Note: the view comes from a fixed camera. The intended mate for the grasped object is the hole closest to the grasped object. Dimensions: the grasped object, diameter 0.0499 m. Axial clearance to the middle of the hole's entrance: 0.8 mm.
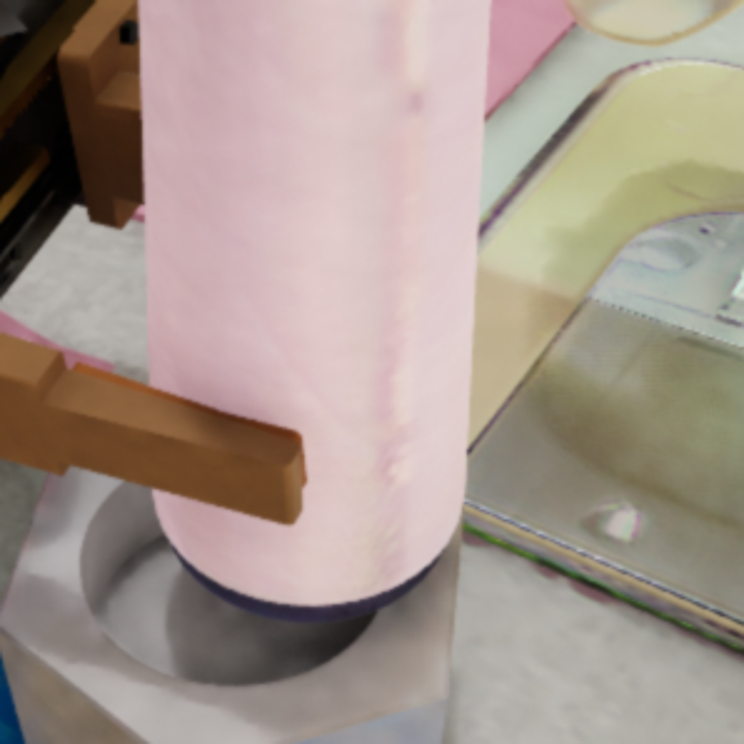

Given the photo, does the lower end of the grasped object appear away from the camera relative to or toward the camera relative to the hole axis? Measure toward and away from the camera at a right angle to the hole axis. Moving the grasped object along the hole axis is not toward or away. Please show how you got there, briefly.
Bottom at [304, 509], hole at [231, 555]
Gap along the axis ≈ 0.8 mm
Pushed straight in, it lands at [304, 513]
Its miss has a component of 42.4 px away from the camera
Scale that way ≈ 4.62 px/mm
Offset = 42.4 / 4.62 = 9.2 mm
Answer: away
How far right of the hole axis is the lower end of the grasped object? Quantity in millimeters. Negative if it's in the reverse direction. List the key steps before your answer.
Bottom at [304, 509], hole at [231, 555]
Gap along the axis ≈ 0.8 mm
Pushed straight in, it lands at [304, 513]
Its miss has a component of 73.7 px right
Scale that way ≈ 6.07 px/mm
Offset = 73.7 / 6.07 = 12.1 mm
Answer: +12.1
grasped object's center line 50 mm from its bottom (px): [306, 284]
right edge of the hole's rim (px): [389, 555]
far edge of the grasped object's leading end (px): [299, 409]
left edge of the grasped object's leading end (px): [164, 511]
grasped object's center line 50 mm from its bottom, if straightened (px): [306, 282]
